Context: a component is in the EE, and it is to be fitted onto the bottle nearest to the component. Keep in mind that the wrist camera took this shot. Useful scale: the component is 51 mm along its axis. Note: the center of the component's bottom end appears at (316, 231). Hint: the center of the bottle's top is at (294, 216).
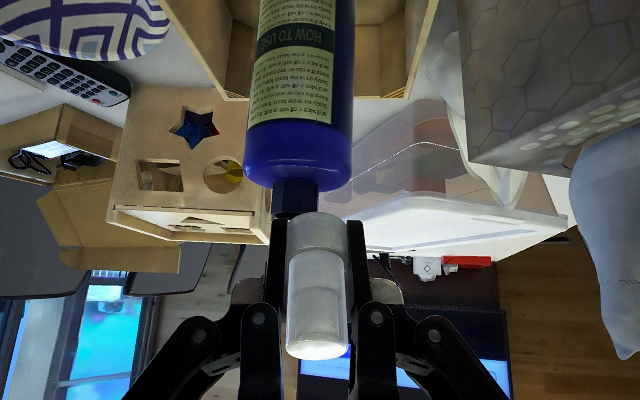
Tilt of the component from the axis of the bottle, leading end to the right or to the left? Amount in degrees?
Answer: 2° left
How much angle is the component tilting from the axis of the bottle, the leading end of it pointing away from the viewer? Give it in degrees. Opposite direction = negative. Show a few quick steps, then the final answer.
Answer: If it were straight, the component would be seen about 81° from end-on
It's seen about 53° from end-on
Its tail end leans 81 - 53 = 28° toward the viewer, so its leading end points away from the viewer
Answer: 28
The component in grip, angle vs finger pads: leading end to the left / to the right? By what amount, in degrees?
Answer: 0°
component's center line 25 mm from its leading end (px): (316, 282)
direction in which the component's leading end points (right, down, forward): [-0.01, -0.74, 0.67]
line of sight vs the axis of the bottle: 79°
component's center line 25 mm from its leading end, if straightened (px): (313, 289)
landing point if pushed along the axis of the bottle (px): (317, 216)
